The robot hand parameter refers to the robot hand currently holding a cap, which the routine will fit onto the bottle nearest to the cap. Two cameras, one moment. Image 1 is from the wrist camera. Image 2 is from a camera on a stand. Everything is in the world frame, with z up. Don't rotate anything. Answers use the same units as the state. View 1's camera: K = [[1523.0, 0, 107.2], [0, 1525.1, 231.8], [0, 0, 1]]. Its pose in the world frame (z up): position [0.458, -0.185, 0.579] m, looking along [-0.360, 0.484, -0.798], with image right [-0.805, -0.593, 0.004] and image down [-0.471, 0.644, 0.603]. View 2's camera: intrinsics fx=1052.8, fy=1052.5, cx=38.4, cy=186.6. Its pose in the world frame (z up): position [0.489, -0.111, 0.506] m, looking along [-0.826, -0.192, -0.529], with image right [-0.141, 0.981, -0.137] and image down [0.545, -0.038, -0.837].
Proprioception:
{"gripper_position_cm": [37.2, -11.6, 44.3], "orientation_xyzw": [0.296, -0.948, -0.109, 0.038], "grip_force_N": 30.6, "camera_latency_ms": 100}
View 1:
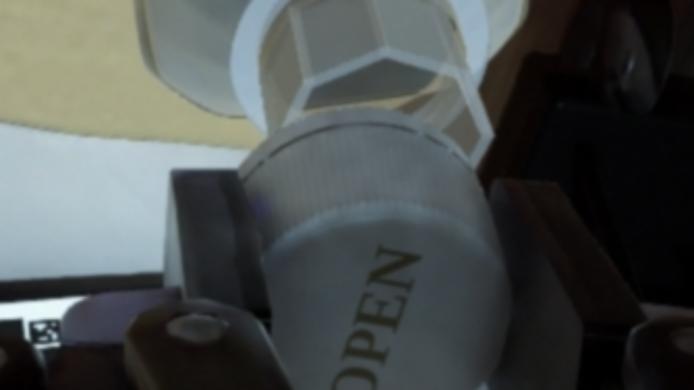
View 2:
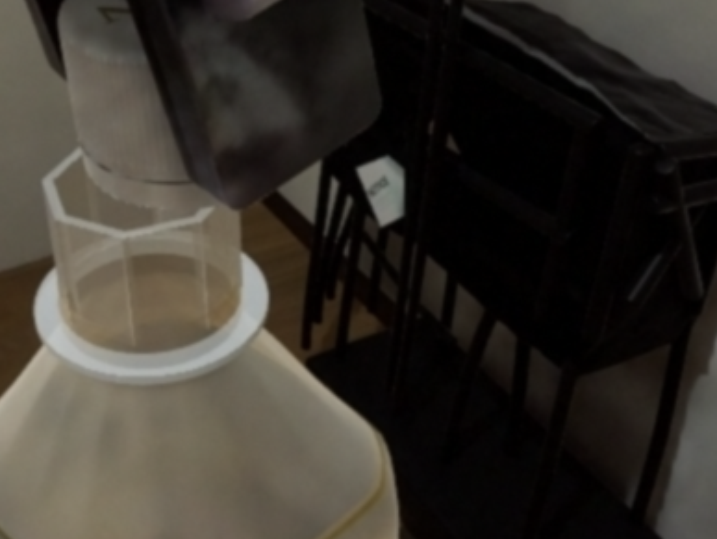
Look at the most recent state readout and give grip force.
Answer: 30.6 N
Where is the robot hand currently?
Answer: [37.2, -11.6, 44.3]
